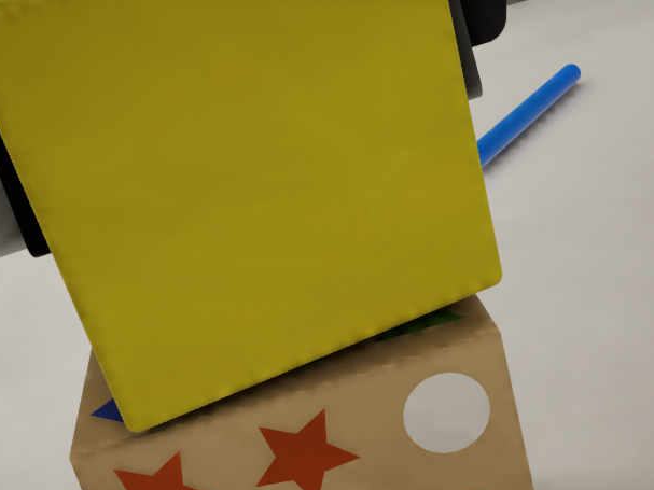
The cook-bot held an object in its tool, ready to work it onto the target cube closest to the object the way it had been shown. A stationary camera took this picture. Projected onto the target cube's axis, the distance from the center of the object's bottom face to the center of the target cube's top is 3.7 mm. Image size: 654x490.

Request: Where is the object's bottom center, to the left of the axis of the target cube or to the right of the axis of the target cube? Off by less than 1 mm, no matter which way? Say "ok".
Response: ok
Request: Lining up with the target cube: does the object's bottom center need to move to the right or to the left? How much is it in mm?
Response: 1 mm left
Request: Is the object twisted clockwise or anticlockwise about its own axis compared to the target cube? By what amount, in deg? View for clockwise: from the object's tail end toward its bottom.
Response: 10.8° anticlockwise
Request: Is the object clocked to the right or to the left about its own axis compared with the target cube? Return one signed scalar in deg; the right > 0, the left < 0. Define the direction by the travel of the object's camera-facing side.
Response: 10.8
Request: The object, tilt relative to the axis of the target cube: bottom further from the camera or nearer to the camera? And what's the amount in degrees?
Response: 5.6° further
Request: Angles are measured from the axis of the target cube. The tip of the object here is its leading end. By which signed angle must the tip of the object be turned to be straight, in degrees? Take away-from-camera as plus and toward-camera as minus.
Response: -5.6°
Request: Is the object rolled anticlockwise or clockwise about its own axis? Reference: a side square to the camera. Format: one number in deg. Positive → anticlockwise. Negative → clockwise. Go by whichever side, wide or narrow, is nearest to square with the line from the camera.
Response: 8.7
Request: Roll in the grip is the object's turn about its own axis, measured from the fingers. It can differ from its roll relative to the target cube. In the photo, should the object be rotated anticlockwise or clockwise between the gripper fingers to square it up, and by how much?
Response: It should be rotated 10.2° clockwise between the fingers.
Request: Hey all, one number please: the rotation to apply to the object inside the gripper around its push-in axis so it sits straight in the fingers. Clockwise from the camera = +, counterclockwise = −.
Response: 10.2°
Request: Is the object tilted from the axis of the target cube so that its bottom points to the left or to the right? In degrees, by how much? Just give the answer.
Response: 1.8° right
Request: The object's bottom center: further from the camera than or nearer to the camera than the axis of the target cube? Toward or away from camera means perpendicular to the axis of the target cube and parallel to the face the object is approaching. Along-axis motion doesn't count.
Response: Nearer
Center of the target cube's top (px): (269, 306)
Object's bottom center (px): (268, 283)
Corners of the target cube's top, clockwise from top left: (99, 290), (415, 203), (507, 328), (65, 450)
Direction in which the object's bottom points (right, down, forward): [0.26, 0.84, 0.47]
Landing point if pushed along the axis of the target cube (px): (275, 307)
